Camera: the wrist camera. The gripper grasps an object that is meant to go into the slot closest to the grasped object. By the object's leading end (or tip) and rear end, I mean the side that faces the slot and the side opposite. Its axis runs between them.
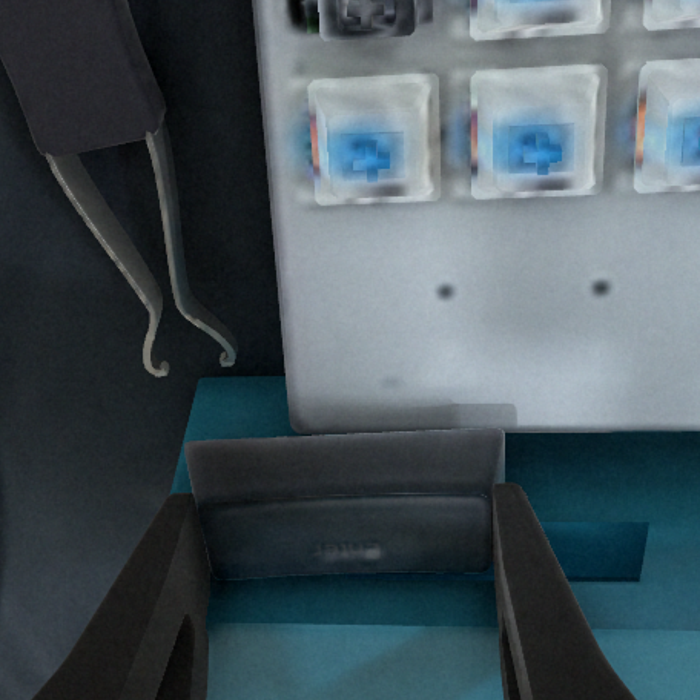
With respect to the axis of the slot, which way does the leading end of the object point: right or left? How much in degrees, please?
Right, 1 deg
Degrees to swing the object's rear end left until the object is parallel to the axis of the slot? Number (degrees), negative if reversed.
-1
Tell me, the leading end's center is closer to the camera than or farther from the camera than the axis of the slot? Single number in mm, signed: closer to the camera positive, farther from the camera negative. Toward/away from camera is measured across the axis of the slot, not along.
2.2
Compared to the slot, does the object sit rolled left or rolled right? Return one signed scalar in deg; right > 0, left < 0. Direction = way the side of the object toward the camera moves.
2
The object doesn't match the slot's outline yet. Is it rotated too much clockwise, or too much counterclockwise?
It's rotated too much counterclockwise.
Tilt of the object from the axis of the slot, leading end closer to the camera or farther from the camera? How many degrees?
Closer, 1 deg
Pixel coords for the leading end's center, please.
(350, 559)
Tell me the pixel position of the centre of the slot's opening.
(488, 550)
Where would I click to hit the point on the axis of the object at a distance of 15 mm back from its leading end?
(341, 476)
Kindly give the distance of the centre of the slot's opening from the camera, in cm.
16.2 cm
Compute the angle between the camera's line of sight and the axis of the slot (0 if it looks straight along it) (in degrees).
44 deg
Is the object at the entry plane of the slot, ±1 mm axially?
Yes
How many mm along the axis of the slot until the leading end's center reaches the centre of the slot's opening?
1.0 mm
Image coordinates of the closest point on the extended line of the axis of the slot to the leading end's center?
(488, 545)
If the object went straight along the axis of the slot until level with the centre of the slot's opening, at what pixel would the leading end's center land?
(351, 564)
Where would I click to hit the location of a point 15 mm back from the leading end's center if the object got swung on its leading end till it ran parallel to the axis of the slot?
(343, 477)
